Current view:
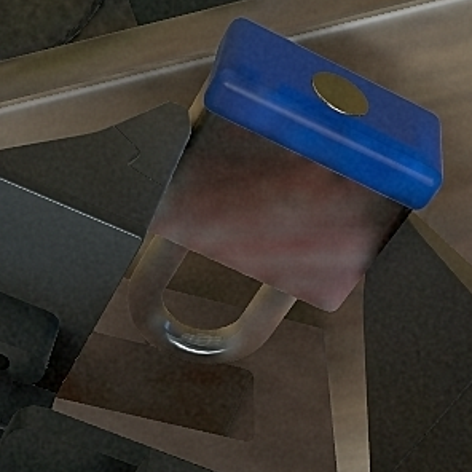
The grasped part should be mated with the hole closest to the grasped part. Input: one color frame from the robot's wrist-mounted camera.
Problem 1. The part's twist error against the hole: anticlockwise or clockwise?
The twist error is clockwise.

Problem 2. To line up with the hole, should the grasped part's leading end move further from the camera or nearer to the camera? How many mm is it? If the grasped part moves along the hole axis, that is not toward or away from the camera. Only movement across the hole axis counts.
nearer, 4.9 mm

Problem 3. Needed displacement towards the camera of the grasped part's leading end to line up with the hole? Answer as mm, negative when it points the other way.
4.9

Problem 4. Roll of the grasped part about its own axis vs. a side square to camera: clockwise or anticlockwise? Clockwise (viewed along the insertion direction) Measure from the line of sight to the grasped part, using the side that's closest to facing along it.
anticlockwise

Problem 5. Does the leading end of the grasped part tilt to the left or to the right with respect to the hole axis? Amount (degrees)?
left, 9 degrees

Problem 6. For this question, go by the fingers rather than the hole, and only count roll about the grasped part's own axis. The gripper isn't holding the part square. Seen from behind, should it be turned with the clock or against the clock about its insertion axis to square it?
It should be turned against the clock.

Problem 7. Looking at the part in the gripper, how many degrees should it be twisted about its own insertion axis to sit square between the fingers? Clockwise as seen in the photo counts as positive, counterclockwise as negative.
-2°

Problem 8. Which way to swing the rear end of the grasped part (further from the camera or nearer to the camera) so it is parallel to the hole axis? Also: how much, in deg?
further, 5 degrees

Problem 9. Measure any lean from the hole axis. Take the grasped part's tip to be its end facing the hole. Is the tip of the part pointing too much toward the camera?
No
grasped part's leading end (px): [171, 350]
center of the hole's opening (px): [155, 382]
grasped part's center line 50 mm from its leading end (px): [284, 179]
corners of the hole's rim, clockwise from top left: [61, 323], [253, 370], [254, 443], [45, 395]
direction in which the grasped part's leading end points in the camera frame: [-0.46, 0.71, 0.54]
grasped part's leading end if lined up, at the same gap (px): [162, 364]
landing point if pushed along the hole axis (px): [165, 368]
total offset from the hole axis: 5.0 mm
